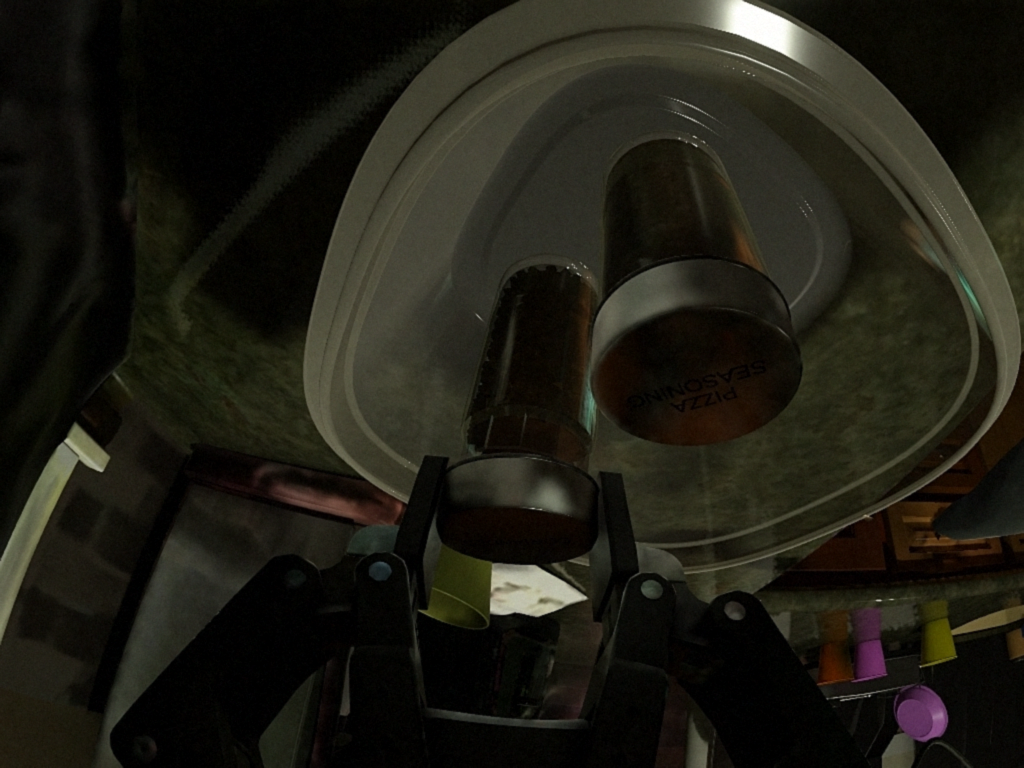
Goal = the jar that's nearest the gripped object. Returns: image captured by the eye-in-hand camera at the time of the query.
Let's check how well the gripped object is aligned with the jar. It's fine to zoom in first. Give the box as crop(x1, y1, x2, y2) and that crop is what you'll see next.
crop(350, 350, 620, 620)
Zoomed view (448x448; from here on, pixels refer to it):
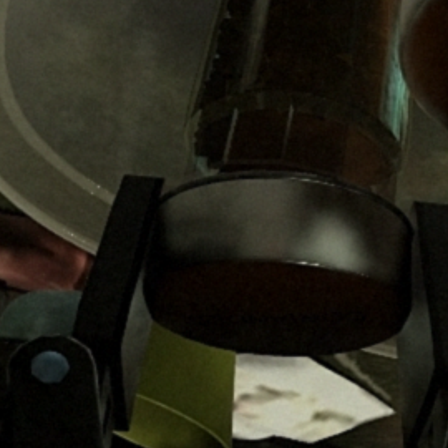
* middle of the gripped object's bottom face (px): (279, 236)
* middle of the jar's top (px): (283, 217)
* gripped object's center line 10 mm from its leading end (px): (275, 291)
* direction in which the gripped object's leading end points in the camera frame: [0.08, -0.77, 0.63]
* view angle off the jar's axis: 63°
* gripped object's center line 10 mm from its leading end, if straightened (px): (270, 291)
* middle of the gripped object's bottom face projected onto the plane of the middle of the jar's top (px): (284, 208)
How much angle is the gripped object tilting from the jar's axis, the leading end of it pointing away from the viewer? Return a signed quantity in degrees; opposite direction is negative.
1
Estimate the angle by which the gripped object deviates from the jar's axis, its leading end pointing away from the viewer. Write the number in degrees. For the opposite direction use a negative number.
1
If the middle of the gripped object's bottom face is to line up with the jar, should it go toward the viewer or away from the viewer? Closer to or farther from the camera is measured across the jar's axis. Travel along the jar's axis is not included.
away
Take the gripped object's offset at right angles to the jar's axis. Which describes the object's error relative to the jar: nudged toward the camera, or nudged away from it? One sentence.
It's nudged toward the camera.
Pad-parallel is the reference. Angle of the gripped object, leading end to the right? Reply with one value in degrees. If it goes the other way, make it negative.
0
